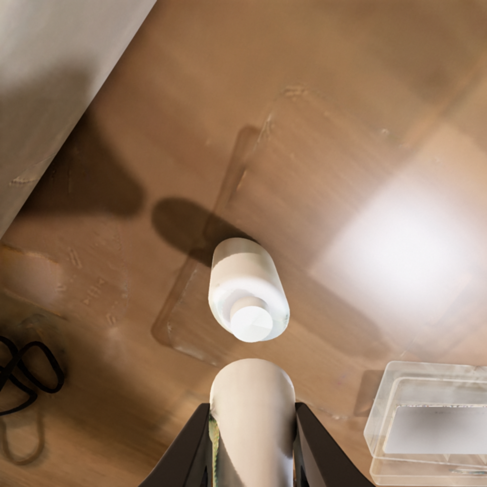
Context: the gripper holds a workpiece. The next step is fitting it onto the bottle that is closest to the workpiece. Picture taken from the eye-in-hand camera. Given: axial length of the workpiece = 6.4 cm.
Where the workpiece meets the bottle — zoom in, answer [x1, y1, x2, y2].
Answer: [140, 197, 430, 487]
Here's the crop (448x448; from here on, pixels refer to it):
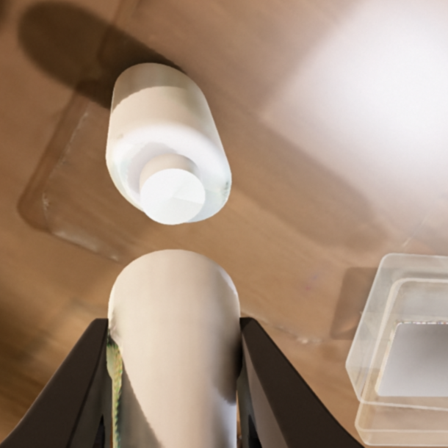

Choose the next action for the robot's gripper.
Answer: Swing the workpiece's tail end 4° to the right, pivoting on its leading end. Shift the workpiece 1.9 mm to the right and 2.6 mm nearer to the camera. Then slide it straight on.
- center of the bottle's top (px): [172, 197]
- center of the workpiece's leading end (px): [174, 300]
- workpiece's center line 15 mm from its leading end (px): [173, 365]
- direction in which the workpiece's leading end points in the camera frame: [0.03, -0.33, 0.94]
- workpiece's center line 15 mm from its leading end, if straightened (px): [179, 364]
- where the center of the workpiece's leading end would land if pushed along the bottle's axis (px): [165, 207]
